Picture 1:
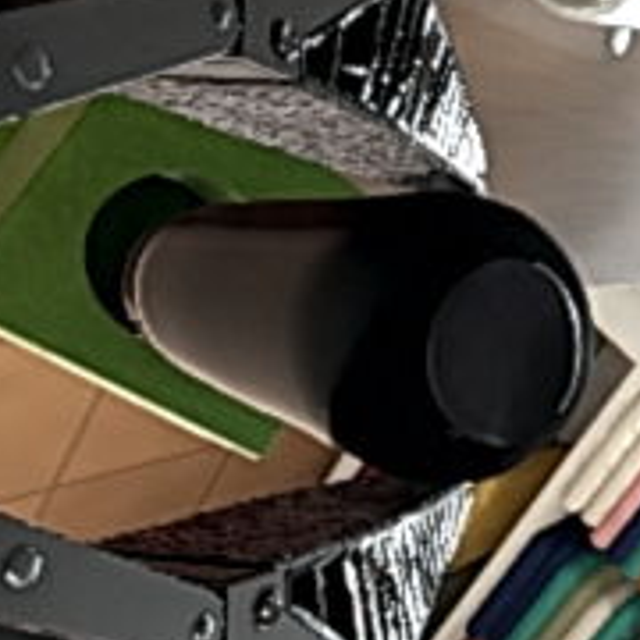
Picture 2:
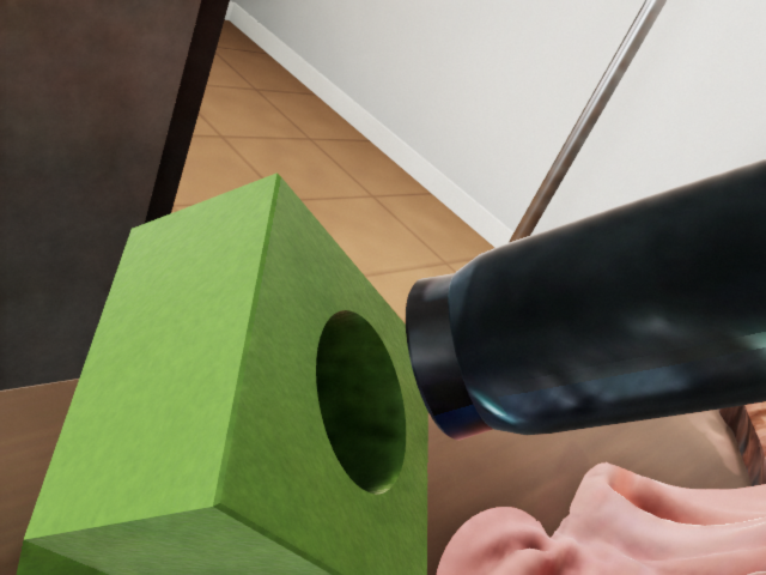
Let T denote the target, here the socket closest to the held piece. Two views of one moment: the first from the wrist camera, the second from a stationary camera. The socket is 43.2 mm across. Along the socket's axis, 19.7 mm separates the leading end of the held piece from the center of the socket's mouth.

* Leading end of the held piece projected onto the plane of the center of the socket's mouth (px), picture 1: (180, 281)
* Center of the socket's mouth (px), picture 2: (365, 399)
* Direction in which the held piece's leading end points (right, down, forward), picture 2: [-0.90, 0.26, 0.36]
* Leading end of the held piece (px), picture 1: (211, 287)
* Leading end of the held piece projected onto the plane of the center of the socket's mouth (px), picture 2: (362, 377)
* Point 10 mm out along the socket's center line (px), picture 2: (403, 390)
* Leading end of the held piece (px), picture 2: (438, 358)
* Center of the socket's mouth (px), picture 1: (185, 260)
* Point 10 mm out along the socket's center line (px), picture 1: (200, 263)
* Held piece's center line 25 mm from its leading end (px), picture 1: (251, 296)

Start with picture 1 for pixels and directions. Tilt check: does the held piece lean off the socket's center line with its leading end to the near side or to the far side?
Far side

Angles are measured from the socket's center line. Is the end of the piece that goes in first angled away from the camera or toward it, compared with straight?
away
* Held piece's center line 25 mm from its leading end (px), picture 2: (545, 333)
